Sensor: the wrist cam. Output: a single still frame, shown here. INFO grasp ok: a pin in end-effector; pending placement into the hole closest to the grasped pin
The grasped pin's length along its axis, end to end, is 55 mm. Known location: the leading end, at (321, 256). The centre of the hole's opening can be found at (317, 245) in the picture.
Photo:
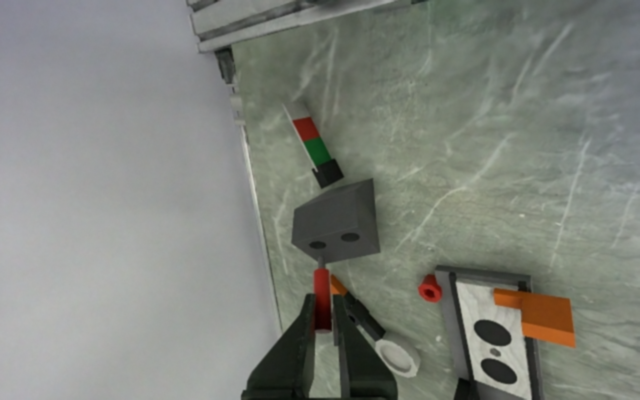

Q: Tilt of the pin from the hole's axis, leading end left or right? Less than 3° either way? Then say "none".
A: none
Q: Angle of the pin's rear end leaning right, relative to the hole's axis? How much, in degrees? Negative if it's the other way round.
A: 1.1
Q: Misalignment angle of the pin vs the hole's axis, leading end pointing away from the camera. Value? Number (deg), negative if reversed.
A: 3.9
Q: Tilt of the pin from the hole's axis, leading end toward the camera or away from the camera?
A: Away
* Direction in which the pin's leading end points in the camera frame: [-0.01, -0.76, 0.65]
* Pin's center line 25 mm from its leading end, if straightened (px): (321, 287)
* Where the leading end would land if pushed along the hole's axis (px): (321, 244)
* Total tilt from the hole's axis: 4.1°
